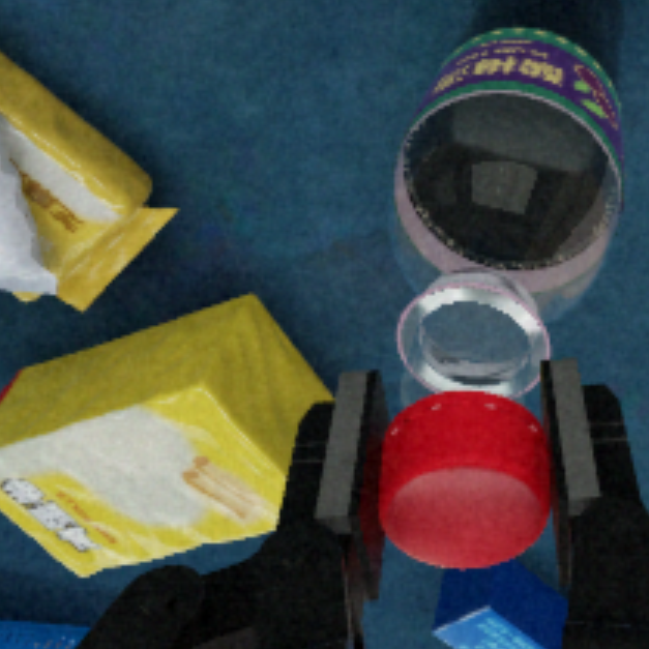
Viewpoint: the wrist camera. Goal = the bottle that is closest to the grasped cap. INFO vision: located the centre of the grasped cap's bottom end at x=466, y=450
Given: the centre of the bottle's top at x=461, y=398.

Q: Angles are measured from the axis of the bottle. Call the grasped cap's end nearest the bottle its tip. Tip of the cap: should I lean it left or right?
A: Right.
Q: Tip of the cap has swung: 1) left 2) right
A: 1
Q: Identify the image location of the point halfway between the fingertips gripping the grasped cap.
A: x=464, y=422
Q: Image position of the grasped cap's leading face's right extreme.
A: x=545, y=458
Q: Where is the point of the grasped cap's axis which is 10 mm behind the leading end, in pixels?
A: x=465, y=490
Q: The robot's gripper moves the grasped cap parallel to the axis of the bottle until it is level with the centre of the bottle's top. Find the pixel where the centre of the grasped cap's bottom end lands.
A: x=476, y=400
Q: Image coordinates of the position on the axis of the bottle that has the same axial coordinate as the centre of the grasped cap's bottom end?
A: x=450, y=448
